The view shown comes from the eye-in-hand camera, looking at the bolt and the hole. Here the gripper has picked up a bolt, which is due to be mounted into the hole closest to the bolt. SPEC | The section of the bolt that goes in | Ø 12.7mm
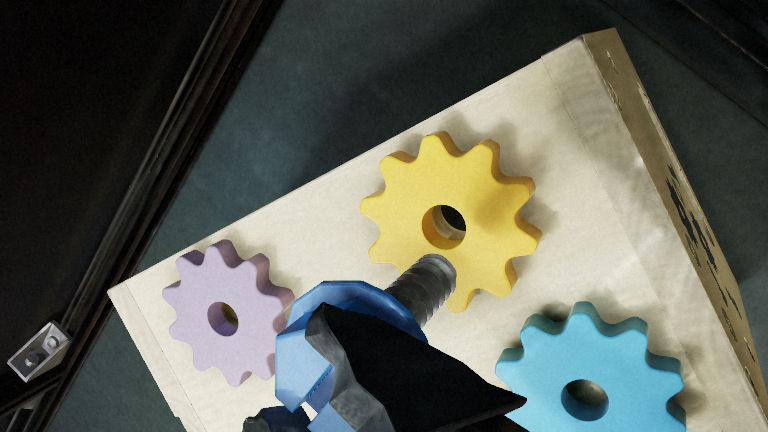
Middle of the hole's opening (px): [443, 227]
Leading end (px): [437, 271]
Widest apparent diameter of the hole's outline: 47 px
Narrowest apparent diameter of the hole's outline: 42 px
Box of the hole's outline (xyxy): [421, 204, 466, 249]
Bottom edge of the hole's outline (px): [442, 249]
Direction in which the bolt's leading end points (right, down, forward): [0.43, -0.29, 0.86]
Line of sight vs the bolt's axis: 30.6 degrees
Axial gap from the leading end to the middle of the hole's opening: 17.8 mm
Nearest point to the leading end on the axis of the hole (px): [423, 245]
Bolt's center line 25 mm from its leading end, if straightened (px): [404, 307]
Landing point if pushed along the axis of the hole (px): [456, 250]

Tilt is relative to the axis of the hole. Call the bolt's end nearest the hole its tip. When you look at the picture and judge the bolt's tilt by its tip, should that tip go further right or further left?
The tip should go further left.

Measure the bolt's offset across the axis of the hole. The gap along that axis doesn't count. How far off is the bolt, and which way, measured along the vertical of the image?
6.6 mm toward the bottom

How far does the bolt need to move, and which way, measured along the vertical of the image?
6.6 mm toward the top

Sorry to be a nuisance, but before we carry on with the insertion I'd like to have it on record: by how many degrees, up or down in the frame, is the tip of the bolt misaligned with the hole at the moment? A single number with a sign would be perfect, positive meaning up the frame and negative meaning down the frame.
+1.8°
